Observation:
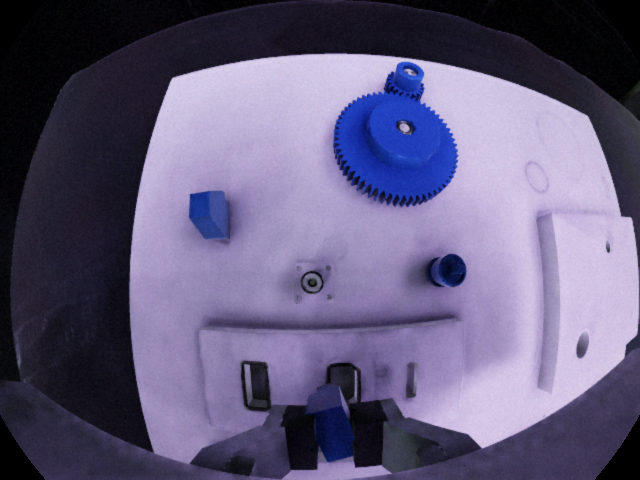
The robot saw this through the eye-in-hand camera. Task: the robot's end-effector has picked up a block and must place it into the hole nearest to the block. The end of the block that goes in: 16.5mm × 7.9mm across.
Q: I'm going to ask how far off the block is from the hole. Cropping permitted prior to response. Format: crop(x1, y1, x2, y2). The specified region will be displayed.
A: crop(270, 350, 380, 460)
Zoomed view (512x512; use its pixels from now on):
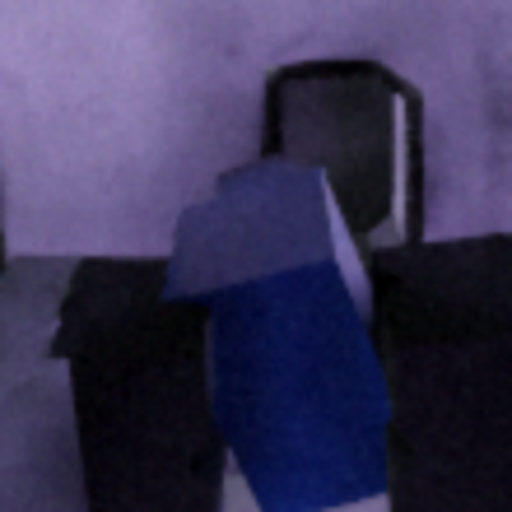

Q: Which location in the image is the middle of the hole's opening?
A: (344, 179)

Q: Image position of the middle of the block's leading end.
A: (288, 237)

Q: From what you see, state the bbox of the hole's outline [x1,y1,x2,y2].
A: [280, 76, 405, 276]

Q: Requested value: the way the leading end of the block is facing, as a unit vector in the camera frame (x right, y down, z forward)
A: [0.03, 0.17, 0.98]

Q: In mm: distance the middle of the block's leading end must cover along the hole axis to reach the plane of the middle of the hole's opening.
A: 2.7 mm

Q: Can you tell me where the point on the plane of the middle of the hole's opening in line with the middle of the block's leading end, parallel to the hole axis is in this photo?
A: (288, 224)

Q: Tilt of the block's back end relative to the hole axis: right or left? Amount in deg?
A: 0 degrees

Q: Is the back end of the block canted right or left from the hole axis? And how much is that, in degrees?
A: 0 degrees

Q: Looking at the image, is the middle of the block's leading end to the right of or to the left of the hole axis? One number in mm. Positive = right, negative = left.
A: -5.3

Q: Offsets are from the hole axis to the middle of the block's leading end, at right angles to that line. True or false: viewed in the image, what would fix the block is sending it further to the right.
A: True

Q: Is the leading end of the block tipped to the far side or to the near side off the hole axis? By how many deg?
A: 0 degrees

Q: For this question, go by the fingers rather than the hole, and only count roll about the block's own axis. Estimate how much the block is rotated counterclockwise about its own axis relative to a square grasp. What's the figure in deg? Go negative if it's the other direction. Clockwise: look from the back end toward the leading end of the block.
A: 17

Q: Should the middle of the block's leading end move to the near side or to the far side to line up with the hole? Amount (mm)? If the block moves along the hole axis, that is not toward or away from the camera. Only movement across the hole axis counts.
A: Near side, 3.9 mm

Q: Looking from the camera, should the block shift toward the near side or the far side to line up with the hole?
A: Near side

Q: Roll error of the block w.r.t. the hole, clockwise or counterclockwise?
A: Counterclockwise
